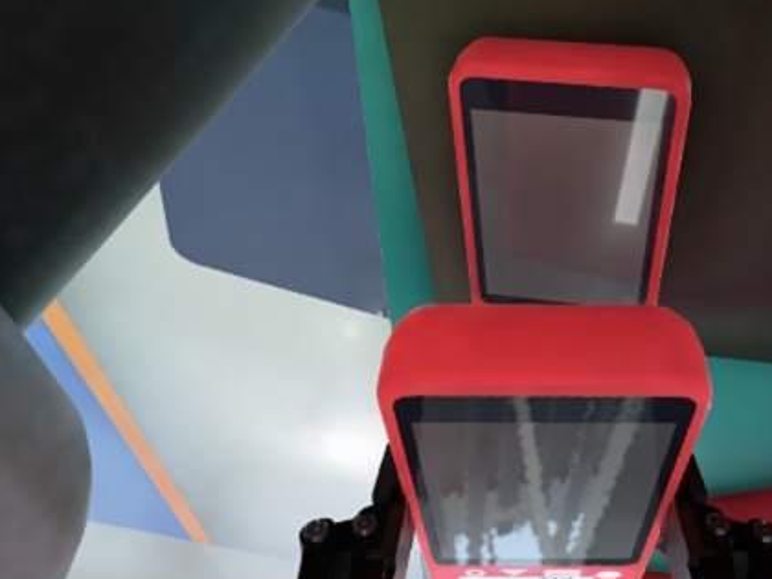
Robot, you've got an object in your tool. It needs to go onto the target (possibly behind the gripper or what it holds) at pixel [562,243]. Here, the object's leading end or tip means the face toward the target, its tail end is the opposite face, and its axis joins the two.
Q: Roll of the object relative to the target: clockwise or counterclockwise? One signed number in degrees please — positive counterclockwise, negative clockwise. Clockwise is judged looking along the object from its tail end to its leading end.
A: -2
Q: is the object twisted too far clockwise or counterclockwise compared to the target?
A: clockwise
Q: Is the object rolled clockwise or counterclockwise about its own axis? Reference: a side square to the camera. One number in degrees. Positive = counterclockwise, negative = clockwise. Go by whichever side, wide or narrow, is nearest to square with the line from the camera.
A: -2
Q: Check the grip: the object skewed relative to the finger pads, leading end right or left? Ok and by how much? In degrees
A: 0°
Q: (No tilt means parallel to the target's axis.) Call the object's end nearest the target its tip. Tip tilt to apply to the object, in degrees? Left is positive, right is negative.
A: -9°
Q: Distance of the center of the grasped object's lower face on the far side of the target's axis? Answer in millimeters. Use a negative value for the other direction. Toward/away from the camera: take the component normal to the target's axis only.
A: 14.9
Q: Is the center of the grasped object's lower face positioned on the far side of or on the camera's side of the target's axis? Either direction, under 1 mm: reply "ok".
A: Far side
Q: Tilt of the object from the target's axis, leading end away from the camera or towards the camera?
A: Towards
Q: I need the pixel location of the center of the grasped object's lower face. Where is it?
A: (537, 433)
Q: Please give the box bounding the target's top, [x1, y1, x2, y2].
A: [444, 64, 694, 368]
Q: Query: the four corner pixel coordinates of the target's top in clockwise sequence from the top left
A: (444, 64), (694, 81), (645, 368), (476, 348)
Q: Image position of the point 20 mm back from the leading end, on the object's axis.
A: (538, 513)
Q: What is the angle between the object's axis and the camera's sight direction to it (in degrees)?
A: 64°
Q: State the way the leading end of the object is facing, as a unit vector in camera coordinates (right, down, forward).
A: [0.00, -0.69, 0.72]
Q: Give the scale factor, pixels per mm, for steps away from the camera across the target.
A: 2.3
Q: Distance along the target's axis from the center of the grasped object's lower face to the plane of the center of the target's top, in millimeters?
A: 54.3 mm
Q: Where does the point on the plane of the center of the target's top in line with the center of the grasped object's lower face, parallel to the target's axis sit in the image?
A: (562, 276)
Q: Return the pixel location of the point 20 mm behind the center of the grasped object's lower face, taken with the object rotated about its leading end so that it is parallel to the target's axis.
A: (525, 510)
